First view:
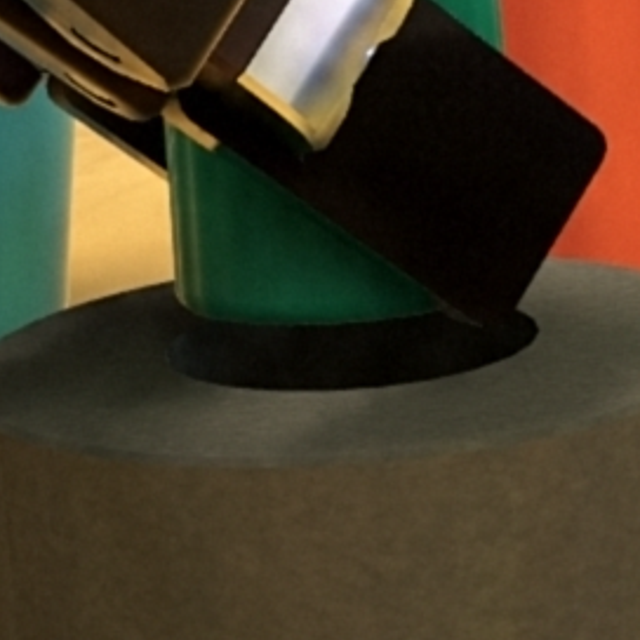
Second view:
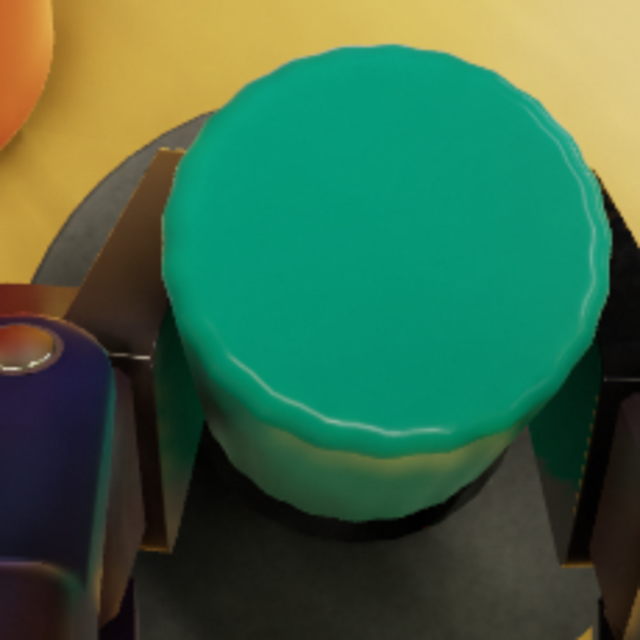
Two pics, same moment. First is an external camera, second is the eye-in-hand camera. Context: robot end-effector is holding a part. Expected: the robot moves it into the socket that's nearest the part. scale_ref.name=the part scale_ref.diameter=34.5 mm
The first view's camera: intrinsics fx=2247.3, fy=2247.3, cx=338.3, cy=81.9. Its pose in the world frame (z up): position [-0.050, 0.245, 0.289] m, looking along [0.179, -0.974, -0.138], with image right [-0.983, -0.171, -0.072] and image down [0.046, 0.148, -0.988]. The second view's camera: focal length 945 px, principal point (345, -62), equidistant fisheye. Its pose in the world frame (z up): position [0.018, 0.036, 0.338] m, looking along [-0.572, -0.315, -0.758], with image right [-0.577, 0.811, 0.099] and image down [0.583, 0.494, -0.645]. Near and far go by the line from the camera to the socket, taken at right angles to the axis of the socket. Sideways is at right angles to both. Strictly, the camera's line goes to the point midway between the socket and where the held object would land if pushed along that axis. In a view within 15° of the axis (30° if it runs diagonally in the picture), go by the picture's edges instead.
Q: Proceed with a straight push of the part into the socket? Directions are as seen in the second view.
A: Not yet. Swing the part's top 3 degrees to the right, pivoting on its lower end. Then guide it straight in.
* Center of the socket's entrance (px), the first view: (351, 338)
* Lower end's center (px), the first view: (351, 293)
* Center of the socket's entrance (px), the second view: (357, 379)
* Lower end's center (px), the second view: (360, 365)
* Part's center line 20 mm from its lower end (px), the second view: (373, 306)
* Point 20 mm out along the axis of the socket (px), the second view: (381, 329)
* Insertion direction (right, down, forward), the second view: [-0.10, 0.65, 0.76]
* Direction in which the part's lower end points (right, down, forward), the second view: [-0.04, 0.66, 0.75]
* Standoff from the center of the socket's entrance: 4.5 mm
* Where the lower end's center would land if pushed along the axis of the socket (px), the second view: (355, 375)
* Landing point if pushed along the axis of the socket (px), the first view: (354, 337)
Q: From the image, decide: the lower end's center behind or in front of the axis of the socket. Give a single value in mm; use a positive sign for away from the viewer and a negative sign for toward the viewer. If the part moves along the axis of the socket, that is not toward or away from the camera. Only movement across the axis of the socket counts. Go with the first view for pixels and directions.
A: +0.3
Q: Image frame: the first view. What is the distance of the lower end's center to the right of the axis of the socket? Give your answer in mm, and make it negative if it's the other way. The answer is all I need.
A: +0.3
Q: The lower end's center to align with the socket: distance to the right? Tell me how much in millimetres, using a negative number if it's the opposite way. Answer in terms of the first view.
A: -0.3
